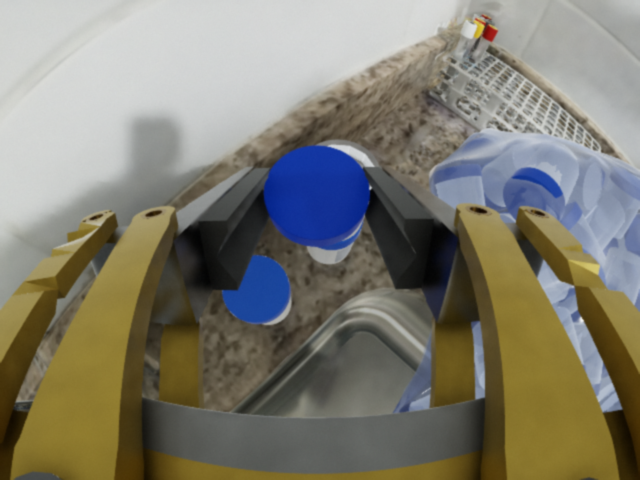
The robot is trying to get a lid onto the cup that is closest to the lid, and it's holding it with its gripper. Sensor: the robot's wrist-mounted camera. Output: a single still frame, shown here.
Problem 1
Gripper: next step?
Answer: Swing the lid's tail end 5 degrees farther from the camera, pivoting on its leading end. Move the lid 10.4 mm right and 25.0 mm farther from the camera. Then push it straight on.
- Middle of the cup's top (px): (340, 172)
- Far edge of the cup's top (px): (341, 144)
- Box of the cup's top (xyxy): [303, 144, 375, 203]
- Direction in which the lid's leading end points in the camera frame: [-0.01, 0.29, 0.96]
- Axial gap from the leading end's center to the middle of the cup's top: 12.8 mm
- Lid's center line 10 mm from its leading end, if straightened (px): (316, 186)
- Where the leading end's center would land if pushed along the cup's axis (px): (316, 211)
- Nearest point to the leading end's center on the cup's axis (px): (341, 157)
